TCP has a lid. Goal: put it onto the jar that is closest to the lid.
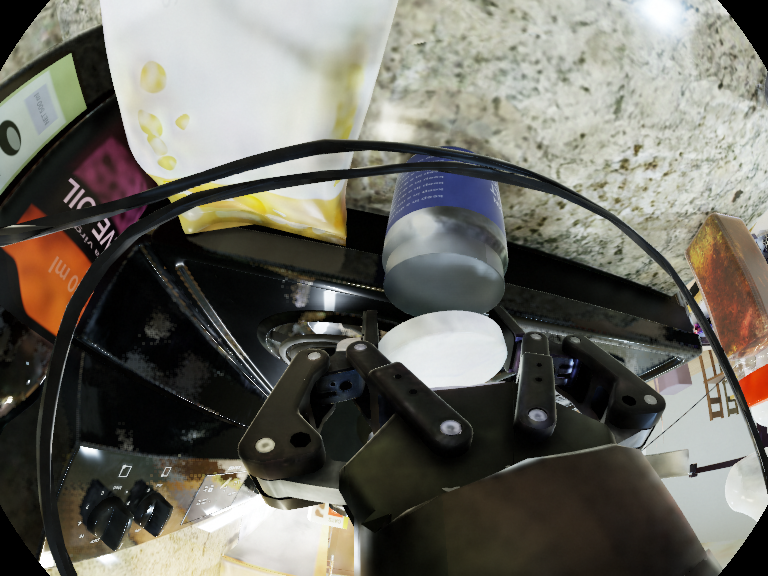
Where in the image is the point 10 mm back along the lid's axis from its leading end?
(443, 369)
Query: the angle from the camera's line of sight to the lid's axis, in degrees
59
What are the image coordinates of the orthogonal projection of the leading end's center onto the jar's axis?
(442, 332)
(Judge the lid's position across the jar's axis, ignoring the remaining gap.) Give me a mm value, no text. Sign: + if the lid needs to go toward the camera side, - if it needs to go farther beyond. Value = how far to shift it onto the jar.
23
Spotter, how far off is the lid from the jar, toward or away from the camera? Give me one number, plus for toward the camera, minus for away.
-23 mm
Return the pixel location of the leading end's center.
(440, 352)
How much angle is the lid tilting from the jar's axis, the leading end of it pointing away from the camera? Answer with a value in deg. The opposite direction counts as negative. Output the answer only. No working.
10
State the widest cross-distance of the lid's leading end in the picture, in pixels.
129
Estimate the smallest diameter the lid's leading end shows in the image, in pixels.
69
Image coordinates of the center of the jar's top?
(444, 293)
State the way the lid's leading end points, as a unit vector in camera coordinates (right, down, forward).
[-0.04, -0.71, 0.70]
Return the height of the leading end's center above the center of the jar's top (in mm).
21
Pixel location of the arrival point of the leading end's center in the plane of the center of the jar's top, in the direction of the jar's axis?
(442, 316)
